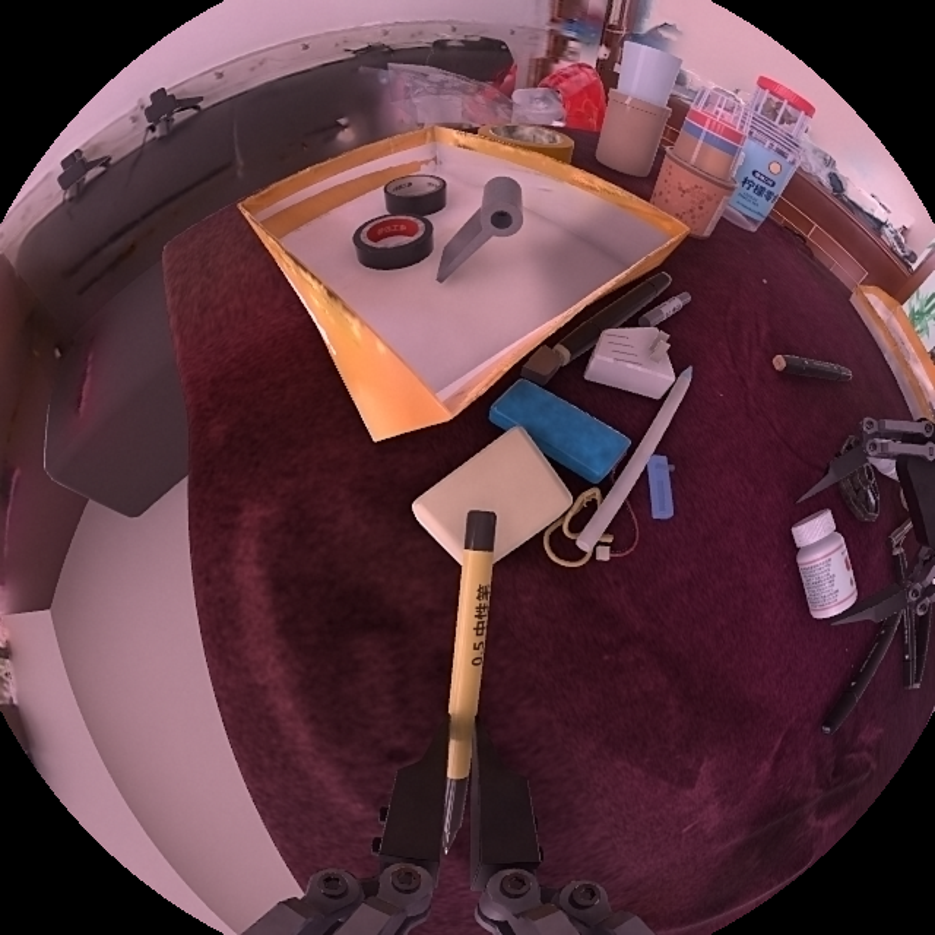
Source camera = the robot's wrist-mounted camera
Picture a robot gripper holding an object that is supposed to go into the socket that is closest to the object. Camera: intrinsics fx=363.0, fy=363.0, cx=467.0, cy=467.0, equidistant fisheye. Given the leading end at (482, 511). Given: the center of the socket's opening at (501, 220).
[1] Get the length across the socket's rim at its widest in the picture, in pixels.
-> 22

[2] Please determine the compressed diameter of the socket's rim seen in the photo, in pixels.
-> 18

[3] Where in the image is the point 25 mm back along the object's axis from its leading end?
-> (474, 591)

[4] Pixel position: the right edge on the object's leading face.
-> (497, 512)

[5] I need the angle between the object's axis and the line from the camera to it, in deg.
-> 87

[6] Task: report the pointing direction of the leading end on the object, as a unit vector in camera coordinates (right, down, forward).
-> [0.09, -0.98, 0.17]

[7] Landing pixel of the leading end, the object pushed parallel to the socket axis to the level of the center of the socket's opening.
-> (501, 219)

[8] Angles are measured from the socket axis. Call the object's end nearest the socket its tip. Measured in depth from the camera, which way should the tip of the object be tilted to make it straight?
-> Away from the camera

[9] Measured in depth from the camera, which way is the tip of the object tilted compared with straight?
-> Toward the camera

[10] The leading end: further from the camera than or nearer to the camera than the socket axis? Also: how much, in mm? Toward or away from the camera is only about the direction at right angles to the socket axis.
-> 0.4 mm nearer

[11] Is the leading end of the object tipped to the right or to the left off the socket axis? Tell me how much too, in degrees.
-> 1° right
